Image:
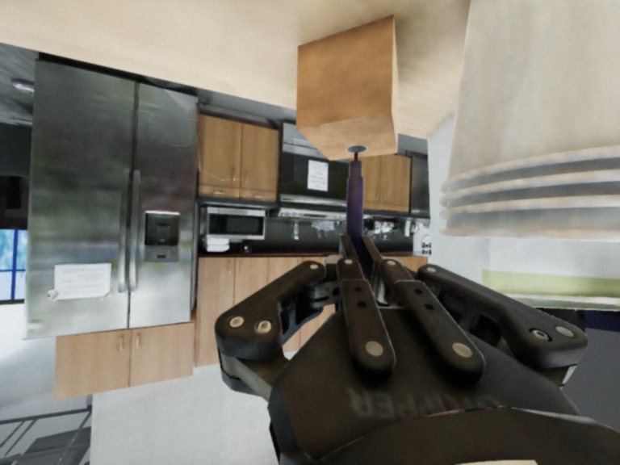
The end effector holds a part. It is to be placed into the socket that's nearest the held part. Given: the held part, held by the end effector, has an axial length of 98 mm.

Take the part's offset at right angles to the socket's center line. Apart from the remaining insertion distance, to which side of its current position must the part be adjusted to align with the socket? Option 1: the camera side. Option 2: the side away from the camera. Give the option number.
2
